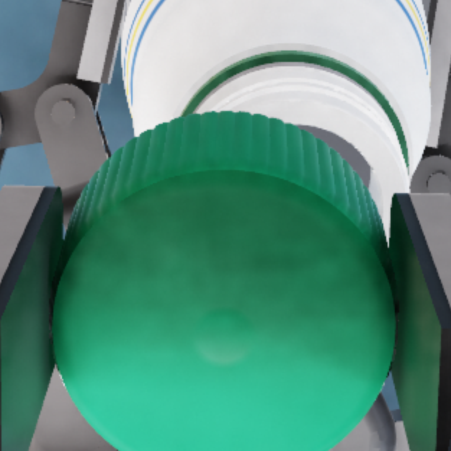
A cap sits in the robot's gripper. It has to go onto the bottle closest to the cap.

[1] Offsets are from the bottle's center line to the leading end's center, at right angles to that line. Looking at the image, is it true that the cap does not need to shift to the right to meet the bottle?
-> No

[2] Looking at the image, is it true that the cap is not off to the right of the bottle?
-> Yes

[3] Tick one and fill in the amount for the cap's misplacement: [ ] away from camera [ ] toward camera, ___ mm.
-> Toward camera, 2 mm

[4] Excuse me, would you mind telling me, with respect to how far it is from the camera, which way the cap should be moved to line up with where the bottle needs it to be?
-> Farther from the camera
